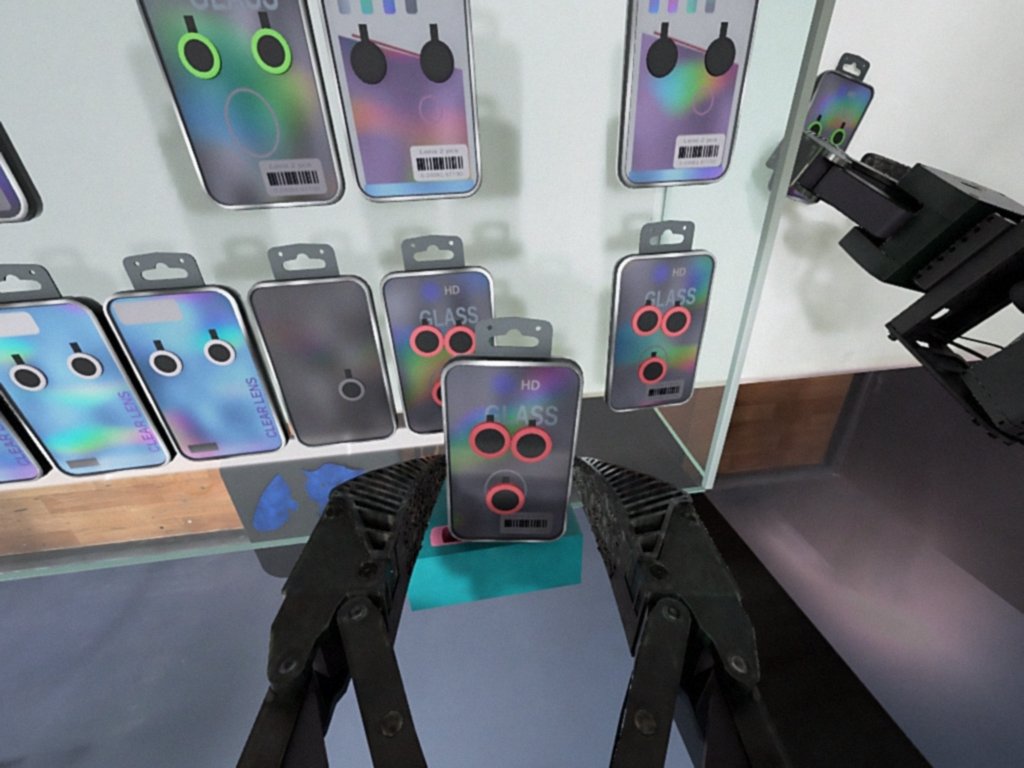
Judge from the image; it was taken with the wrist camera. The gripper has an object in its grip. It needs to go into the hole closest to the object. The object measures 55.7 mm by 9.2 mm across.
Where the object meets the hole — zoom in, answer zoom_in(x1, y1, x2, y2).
zoom_in(300, 270, 680, 650)
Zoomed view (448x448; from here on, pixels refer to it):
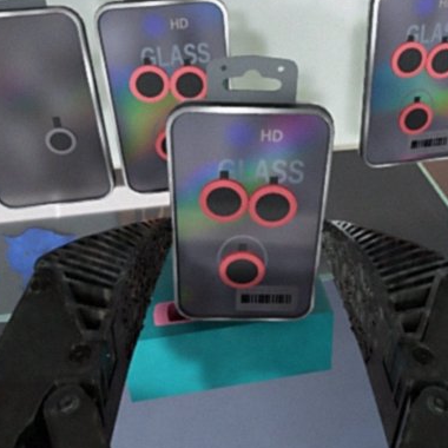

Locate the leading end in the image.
(244, 313)

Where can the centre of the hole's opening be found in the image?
(233, 303)

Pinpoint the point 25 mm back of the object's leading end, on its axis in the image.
(245, 266)

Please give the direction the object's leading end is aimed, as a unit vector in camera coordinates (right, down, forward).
[-0.03, 0.90, 0.43]

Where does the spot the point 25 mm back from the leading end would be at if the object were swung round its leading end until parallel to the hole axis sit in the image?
(240, 267)

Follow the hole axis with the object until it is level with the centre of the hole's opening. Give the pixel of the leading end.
(244, 323)

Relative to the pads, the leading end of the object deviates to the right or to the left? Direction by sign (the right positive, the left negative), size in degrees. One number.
0

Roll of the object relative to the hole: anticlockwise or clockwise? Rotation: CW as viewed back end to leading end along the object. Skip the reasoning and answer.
clockwise

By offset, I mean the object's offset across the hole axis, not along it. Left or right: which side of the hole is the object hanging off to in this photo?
right

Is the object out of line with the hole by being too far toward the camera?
Yes

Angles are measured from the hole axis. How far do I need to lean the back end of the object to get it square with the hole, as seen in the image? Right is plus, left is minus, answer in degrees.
-5°

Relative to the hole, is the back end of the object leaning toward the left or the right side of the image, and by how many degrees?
Toward the right side, 5 degrees

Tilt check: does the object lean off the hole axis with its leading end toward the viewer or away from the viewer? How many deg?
1° toward
